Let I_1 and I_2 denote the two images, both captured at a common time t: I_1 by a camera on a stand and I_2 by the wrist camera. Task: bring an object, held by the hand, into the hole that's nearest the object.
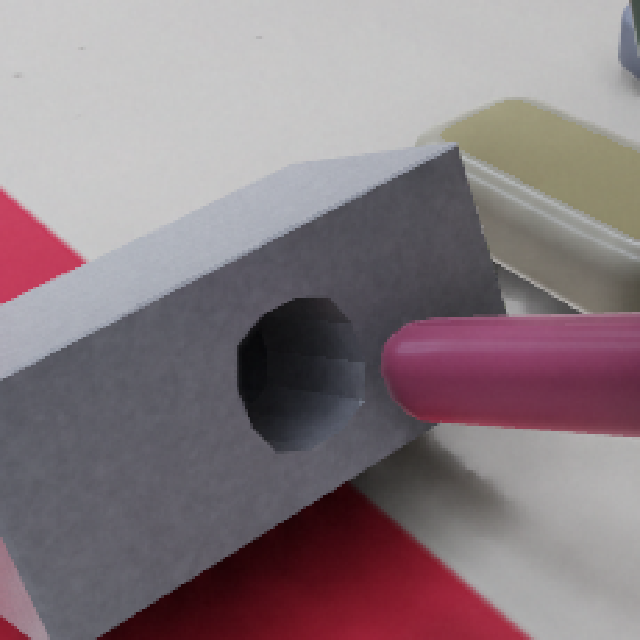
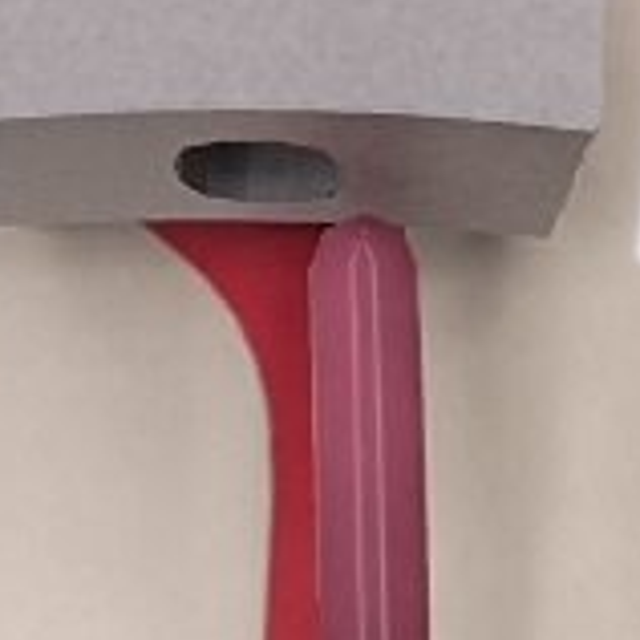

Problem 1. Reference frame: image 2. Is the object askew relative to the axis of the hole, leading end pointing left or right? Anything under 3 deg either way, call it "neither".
left
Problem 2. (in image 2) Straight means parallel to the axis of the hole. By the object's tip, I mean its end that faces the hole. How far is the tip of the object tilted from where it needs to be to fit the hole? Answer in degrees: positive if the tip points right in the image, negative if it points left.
-5°
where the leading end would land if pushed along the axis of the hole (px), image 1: (380, 366)
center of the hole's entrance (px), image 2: (259, 173)
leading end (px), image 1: (397, 368)
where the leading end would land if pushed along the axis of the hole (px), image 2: (364, 190)
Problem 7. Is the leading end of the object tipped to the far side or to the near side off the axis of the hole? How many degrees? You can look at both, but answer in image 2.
2 deg to the far side
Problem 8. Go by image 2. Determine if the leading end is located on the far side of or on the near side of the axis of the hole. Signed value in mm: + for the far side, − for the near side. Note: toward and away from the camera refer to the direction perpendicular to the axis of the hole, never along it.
+2.7
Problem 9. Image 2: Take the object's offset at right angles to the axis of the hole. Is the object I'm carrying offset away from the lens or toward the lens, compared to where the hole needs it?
It's offset away from the lens.
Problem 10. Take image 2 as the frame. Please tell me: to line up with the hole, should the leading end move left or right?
left
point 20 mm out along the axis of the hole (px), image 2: (243, 379)
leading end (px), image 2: (362, 218)
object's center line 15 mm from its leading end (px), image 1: (505, 370)
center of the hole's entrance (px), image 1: (302, 374)
